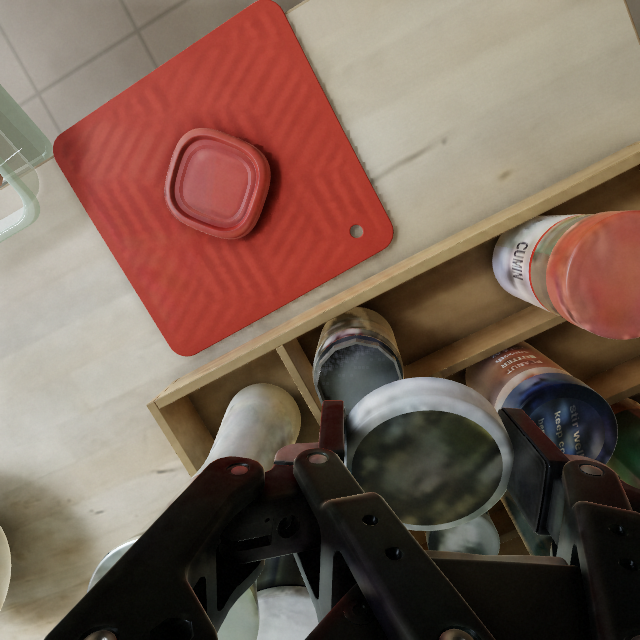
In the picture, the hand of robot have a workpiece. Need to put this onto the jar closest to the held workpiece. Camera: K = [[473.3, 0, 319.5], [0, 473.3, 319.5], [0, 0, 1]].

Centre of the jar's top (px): [358, 384]
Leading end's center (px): [420, 445]
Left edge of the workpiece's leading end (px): [339, 453]
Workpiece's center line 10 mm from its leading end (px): [424, 467]
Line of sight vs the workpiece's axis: 41°
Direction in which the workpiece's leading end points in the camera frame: [0.07, -0.43, 0.90]
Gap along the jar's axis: 102.8 mm
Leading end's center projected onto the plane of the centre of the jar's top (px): [394, 358]
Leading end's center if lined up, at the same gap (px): [361, 484]
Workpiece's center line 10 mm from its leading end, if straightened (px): [425, 460]

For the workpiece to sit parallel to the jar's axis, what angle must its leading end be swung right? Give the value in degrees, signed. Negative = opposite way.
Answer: -2

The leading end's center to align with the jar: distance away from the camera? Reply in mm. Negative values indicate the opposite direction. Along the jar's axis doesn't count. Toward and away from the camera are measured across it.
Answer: 11.6

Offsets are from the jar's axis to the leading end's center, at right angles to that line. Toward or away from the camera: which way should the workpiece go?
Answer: Away from the camera

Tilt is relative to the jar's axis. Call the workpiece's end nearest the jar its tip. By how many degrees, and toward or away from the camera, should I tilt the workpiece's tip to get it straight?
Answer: 14 degrees, away from the camera.

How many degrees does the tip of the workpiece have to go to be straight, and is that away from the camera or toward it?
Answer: 14°, away from the camera
